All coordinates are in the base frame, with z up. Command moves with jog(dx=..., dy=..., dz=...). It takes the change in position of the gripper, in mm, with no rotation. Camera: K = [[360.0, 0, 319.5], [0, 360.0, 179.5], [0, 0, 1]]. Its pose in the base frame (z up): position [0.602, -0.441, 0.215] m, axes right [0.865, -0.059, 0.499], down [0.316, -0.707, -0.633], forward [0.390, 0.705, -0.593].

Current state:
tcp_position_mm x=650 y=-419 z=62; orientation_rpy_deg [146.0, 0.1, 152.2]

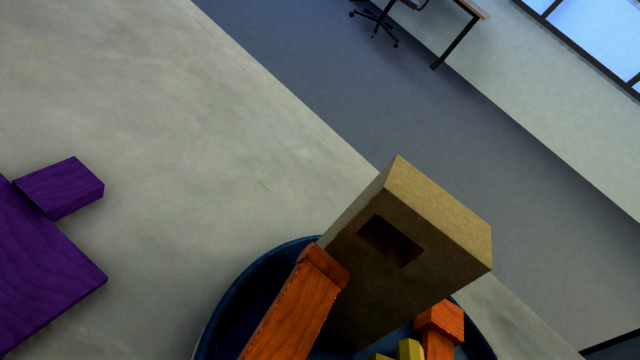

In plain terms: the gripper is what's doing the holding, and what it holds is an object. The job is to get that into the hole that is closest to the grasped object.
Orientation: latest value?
[146.0, 0.1, 152.2]

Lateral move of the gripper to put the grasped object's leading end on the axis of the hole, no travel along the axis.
jog(dx=17, dy=-9, dz=24)

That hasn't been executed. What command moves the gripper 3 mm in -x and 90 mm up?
jog(dx=-3, dy=0, dz=90)
